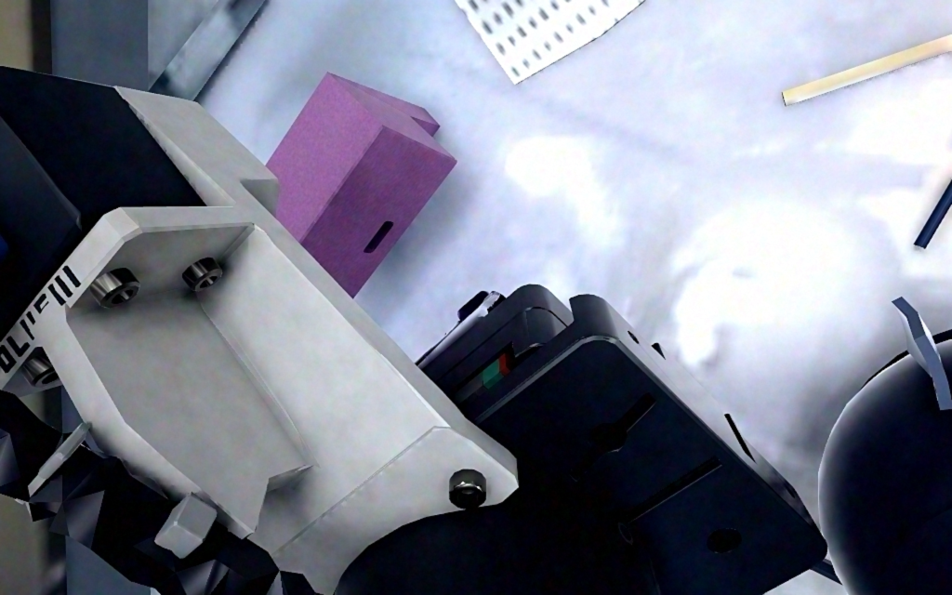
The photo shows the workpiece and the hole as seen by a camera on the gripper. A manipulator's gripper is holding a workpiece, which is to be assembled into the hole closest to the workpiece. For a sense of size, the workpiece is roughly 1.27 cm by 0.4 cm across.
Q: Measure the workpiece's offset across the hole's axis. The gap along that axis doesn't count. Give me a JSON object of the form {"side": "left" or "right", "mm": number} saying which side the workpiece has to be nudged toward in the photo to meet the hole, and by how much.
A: {"side": "left", "mm": 8}

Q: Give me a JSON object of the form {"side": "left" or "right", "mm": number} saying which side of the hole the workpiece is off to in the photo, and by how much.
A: {"side": "right", "mm": 8}

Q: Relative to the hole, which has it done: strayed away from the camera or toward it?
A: toward

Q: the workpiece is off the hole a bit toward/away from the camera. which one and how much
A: toward, 9 mm

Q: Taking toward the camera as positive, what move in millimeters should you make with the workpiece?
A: -9 mm

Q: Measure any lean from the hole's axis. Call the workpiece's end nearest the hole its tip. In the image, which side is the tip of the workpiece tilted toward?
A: Right
